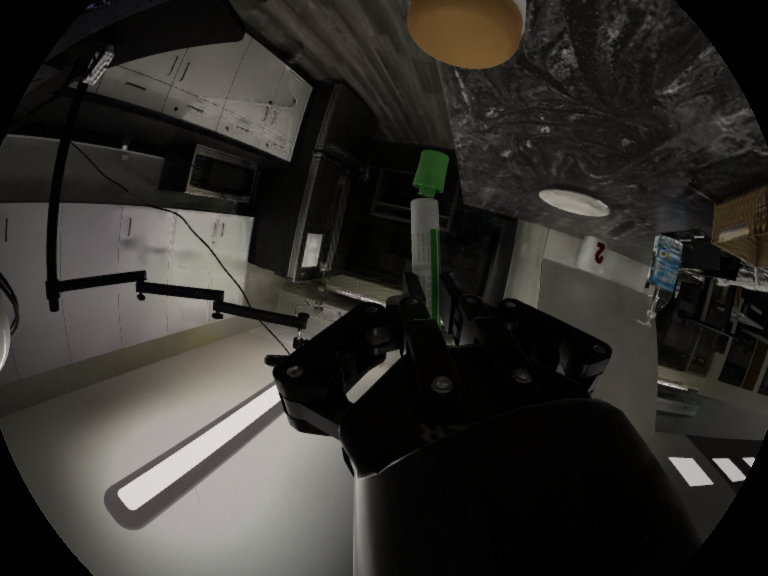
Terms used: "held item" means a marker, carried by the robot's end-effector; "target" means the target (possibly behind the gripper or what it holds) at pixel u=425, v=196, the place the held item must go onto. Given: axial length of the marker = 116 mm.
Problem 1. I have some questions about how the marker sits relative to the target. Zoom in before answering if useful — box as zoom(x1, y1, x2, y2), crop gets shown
zoom(360, 160, 460, 260)
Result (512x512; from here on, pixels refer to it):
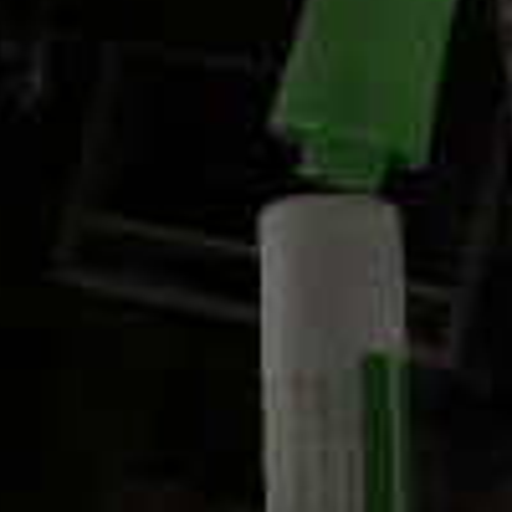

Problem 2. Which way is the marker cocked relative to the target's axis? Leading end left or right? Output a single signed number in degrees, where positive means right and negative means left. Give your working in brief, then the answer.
Leading end at [329, 211]
30 mm back along its center line: [337, 456]
If it were straight, that would be at [271, 450]
The difference has a component of 64.9 px right
At about 8.37 px/mm, that's 64.9 / 8.37 = 7.8 mm
Its rear end leans asin(7.8 / 30) = 15° that way, so its leading end points left
Answer: -15

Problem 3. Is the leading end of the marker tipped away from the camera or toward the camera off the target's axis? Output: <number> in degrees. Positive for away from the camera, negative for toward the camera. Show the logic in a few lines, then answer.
If it were straight, the marker would be seen about 82° from end-on
It's seen about 75° from end-on
Its rear end leans 82 - 75 = 7° toward the camera, so its leading end points away from the camera
Answer: +7
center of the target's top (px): [337, 184]
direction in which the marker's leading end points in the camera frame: [-0.02, -1.00, -0.03]
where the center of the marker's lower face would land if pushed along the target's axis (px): [333, 191]
